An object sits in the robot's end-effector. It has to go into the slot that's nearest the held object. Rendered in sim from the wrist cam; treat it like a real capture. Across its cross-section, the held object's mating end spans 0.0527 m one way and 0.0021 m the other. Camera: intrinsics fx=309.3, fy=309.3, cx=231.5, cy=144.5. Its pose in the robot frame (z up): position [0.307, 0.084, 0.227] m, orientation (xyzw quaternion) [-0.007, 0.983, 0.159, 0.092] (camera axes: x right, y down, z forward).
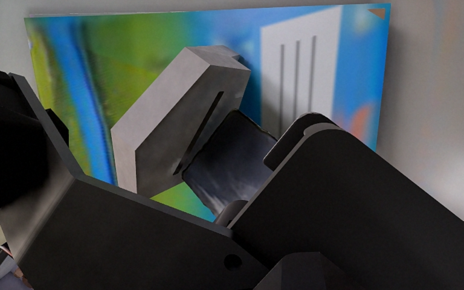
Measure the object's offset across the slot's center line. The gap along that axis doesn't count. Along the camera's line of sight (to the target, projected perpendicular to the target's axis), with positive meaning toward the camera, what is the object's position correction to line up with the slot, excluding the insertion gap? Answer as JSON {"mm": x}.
{"mm": 4.1}
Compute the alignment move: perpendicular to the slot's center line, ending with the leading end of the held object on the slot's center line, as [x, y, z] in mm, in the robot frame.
[0.0, -2.0, 3.5]
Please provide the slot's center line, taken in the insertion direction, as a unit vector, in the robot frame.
[0.82, -0.50, -0.28]
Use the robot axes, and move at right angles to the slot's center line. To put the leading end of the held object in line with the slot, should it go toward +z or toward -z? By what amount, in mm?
3.5 mm +z
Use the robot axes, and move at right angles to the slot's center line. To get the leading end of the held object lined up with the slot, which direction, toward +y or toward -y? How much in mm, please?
2.0 mm -y
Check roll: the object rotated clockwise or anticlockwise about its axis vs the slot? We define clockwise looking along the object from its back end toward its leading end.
Clockwise
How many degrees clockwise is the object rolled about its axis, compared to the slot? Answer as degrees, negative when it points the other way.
9
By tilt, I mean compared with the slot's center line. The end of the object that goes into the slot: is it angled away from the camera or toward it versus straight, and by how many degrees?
Toward the camera, 3°
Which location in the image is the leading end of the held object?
x=204, y=141
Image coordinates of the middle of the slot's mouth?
x=197, y=135
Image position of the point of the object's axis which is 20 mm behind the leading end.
x=231, y=165
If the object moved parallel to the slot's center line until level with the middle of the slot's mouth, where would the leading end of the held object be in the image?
x=199, y=137
